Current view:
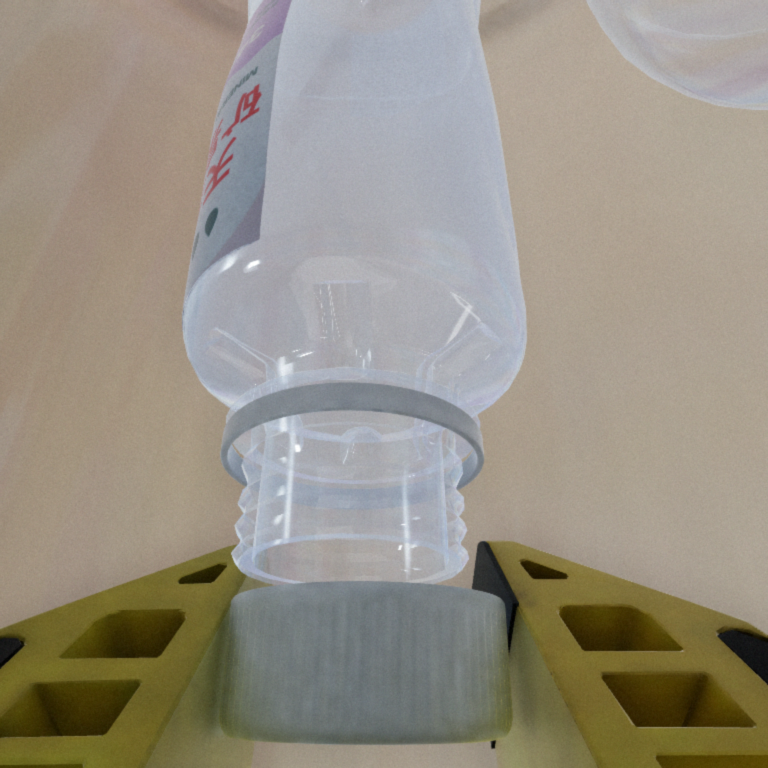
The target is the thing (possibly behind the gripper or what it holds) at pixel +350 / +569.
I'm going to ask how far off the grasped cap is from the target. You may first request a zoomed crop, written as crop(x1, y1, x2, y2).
crop(130, 308, 590, 768)
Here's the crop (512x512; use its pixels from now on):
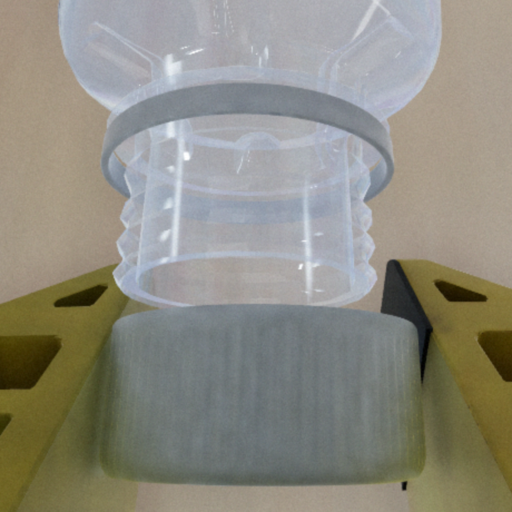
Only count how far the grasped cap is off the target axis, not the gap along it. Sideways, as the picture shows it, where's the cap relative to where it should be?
Too far right
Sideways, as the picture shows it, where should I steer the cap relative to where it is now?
Further left
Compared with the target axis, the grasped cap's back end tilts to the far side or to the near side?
far side
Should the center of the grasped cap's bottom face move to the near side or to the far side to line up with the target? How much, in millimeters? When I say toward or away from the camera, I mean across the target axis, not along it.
near side, 7.0 mm
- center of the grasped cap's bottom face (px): (265,330)
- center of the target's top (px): (245,290)
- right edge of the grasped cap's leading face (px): (413,332)
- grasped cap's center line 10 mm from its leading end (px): (263,426)
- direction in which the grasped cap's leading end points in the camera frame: [0.01, -0.88, 0.47]
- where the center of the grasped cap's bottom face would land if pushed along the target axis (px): (265,304)
